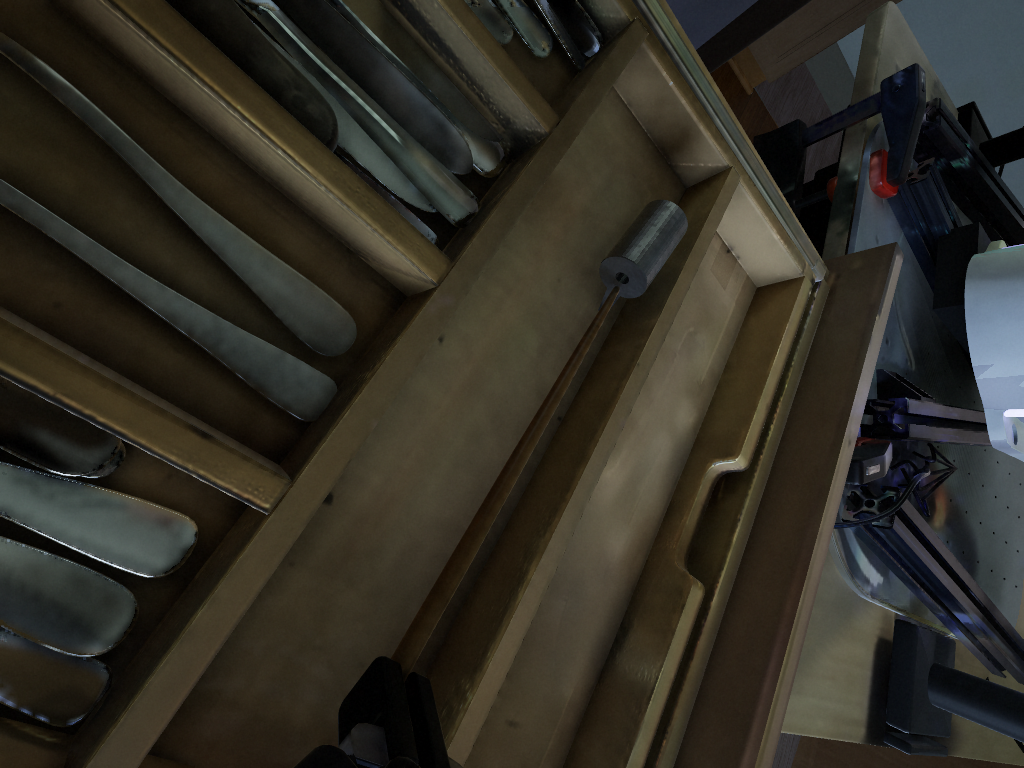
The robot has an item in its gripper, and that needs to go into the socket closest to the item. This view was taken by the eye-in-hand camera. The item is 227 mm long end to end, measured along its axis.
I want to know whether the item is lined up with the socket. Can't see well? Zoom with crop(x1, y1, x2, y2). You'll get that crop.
crop(550, 240, 650, 340)
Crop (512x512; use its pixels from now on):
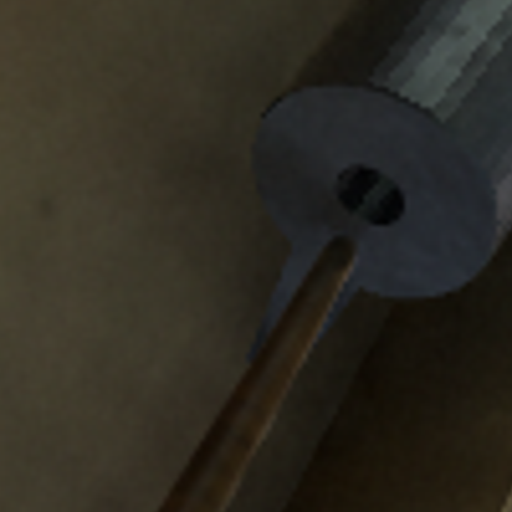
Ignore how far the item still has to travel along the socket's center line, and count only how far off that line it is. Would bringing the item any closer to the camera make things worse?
No
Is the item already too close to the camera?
No
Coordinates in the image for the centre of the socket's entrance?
[369, 195]
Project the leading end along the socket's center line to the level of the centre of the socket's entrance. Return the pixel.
[360, 222]
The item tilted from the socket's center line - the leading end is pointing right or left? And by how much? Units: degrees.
Left, 5.1 deg
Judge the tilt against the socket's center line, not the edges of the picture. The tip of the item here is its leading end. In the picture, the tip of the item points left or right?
left
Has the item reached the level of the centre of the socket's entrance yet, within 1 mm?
No
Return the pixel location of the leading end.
[345, 243]
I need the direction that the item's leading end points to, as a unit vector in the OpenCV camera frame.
[0.48, -0.77, 0.42]
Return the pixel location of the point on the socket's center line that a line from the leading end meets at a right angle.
[353, 217]
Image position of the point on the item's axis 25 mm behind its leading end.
[240, 426]
